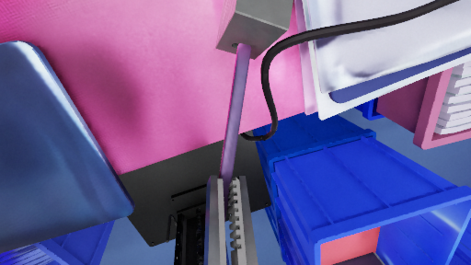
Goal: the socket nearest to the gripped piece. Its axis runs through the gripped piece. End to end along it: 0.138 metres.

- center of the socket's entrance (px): [239, 46]
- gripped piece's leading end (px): [244, 44]
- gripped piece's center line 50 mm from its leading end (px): [231, 139]
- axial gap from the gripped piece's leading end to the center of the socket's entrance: 2.0 mm
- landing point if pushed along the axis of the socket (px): [245, 40]
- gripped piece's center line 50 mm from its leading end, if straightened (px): [229, 140]
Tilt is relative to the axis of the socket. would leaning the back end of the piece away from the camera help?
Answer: no
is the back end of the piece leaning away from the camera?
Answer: yes
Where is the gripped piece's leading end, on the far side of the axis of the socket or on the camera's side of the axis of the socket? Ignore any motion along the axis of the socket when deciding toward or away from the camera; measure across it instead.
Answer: camera's side
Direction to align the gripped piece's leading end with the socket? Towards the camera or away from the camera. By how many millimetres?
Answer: away, 8.0 mm
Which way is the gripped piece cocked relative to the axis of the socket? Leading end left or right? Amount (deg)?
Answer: left, 1 deg
